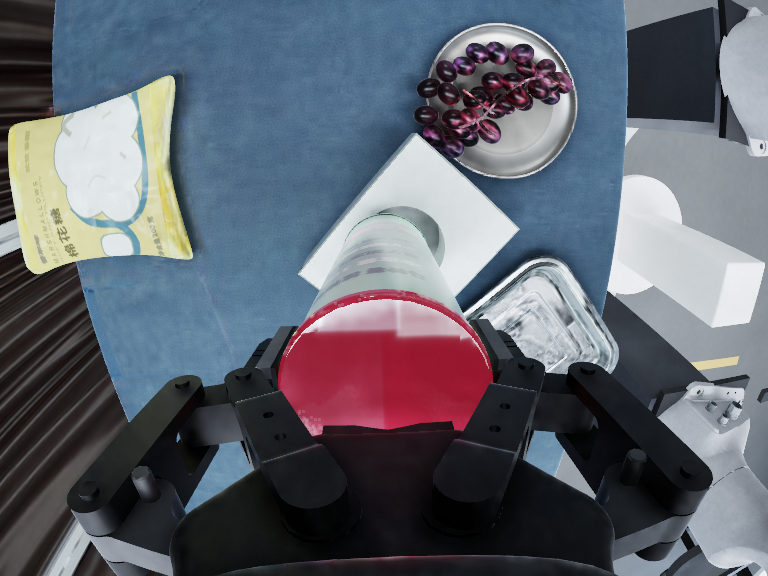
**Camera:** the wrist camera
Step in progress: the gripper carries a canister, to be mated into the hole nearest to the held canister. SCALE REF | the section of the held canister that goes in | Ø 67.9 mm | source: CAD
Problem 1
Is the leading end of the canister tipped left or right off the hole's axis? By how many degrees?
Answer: 0 degrees

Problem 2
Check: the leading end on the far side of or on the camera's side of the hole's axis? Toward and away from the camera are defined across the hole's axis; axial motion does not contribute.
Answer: Far side

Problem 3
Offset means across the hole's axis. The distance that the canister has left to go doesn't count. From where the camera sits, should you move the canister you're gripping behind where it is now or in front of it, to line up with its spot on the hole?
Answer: In front

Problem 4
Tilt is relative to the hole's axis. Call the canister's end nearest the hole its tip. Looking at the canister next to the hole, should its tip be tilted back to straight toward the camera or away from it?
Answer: Its tip should be tilted back toward the camera.

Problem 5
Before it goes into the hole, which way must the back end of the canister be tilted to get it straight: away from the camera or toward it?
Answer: The back end must be tilted 5° away from the camera.

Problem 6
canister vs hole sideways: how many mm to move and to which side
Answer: 13.2 mm, right

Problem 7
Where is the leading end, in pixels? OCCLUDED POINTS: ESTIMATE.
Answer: [385, 256]

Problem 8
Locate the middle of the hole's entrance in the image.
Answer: [401, 249]

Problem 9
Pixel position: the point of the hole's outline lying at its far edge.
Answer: [404, 289]

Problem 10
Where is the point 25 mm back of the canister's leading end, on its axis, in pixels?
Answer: [385, 264]

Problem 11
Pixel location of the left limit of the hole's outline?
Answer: [357, 253]

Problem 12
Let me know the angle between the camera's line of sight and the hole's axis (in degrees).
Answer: 17

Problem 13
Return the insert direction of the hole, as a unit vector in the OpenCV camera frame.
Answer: [0.00, -0.38, 0.93]

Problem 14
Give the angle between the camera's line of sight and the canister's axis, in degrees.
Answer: 13

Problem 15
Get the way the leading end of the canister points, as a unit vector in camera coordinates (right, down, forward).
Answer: [0.00, -0.30, 0.96]

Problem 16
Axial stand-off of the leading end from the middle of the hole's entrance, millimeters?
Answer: Can't tell exactly from this far: roughly 0 to 26 mm. A closer look would settle it.

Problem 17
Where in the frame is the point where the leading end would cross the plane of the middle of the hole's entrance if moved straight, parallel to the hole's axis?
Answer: [385, 255]

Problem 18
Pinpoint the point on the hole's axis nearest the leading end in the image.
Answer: [401, 250]
